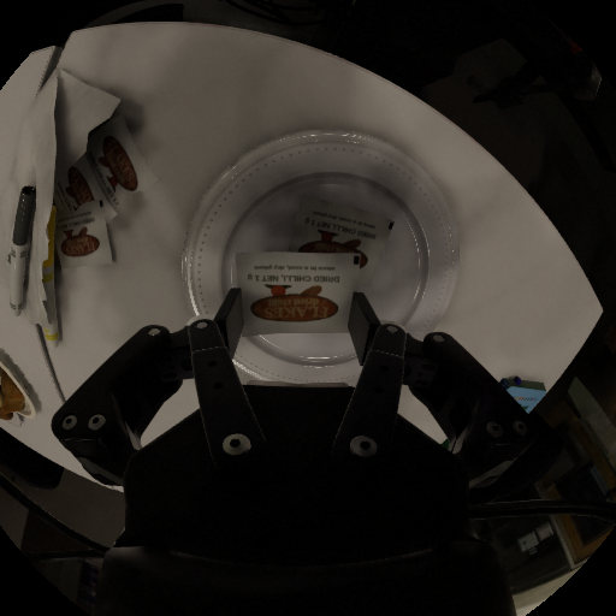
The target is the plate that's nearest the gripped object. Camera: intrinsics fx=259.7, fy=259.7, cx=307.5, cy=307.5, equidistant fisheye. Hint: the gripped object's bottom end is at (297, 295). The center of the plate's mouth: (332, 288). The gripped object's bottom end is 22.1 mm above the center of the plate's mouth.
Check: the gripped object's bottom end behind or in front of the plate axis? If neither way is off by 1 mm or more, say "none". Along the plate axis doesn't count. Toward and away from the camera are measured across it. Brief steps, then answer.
Leading end at (297, 295), plate at (332, 288)
Gap along the axis ≈ 22.1 mm
Pushed straight in, it lands at (295, 278)
Its miss has a component of 19.8 px toward the viewer
Scale that way ≈ 1.46 px/mm
Offset = 19.8 / 1.46 = 13.6 mm
Answer: in front

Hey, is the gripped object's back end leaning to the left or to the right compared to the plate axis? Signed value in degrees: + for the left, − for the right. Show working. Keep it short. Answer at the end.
Leading end at (297, 295)
10 mm back along its center line: (297, 303)
If it were straight, that would be at (298, 304)
The difference has a component of 0.8 px to the left
At about 2.01 px/mm, that's 0.8 / 2.01 = 0.4 mm
Its back end leans asin(0.4 / 10) = 2° that way, so its leading end points to the right
Answer: +2

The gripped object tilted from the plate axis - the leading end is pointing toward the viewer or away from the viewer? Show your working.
If it were straight, the gripped object would be seen about 27° from end-on
It's seen about 24° from end-on
Its back end leans 27 - 24 = 3° toward the viewer, so its leading end points away from the viewer
Answer: away

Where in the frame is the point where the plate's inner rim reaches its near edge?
(294, 145)

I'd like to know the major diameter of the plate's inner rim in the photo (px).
264

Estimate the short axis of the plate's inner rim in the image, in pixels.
241

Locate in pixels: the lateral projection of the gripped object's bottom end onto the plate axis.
(339, 305)

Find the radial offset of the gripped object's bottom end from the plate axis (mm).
24.6
